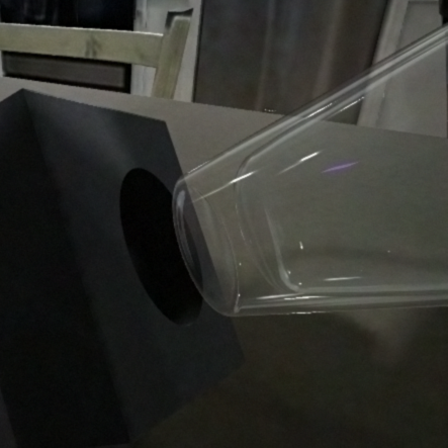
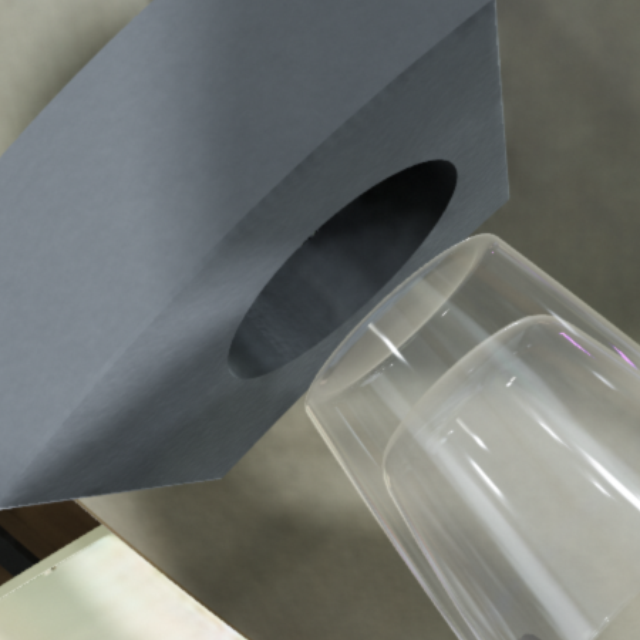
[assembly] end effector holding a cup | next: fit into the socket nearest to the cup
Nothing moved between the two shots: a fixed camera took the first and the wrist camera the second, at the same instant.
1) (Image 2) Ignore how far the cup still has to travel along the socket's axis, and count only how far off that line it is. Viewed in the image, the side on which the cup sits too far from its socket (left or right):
Right

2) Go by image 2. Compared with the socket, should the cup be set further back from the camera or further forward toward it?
Further forward
